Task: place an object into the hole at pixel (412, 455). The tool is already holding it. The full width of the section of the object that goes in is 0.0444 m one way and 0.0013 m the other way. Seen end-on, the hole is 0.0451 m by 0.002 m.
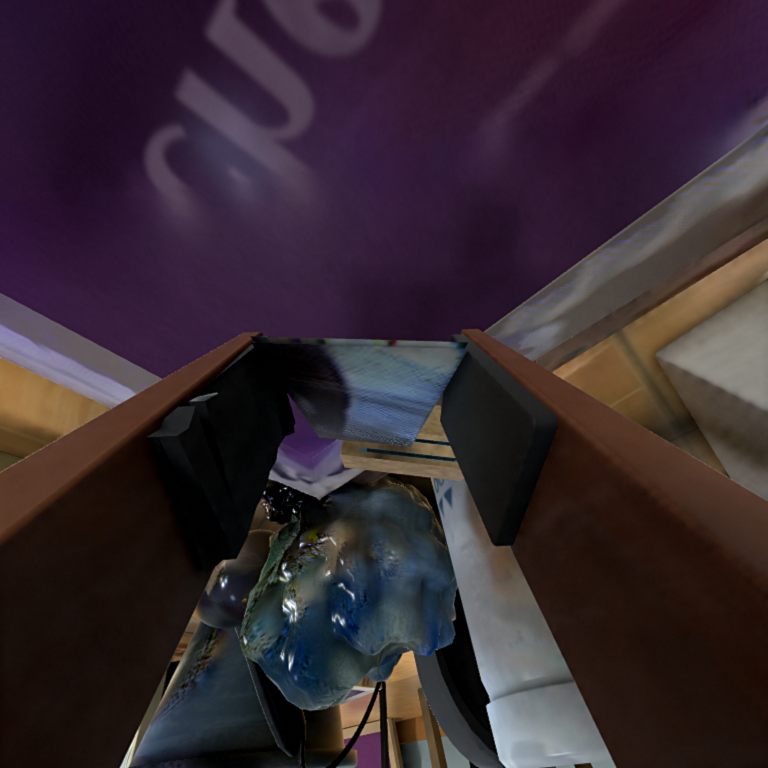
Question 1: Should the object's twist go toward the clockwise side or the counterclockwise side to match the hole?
clockwise

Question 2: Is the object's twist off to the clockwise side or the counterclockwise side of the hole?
counterclockwise

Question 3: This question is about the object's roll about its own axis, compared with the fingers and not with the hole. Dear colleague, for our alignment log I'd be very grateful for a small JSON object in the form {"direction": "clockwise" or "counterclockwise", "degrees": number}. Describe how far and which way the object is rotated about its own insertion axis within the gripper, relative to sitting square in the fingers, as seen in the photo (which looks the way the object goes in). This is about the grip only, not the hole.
{"direction": "clockwise", "degrees": 7}

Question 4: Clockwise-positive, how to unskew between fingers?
-7°

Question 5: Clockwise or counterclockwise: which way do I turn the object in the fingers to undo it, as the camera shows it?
counterclockwise

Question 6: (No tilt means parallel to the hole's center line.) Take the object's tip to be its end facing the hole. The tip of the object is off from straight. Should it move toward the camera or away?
toward

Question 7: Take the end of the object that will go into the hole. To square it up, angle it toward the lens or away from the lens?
Toward the lens

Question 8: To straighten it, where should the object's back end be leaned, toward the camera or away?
It should be leaned away from the camera.

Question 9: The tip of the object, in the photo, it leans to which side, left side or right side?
left

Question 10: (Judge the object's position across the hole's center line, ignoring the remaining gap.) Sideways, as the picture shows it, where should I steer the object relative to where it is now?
Further right
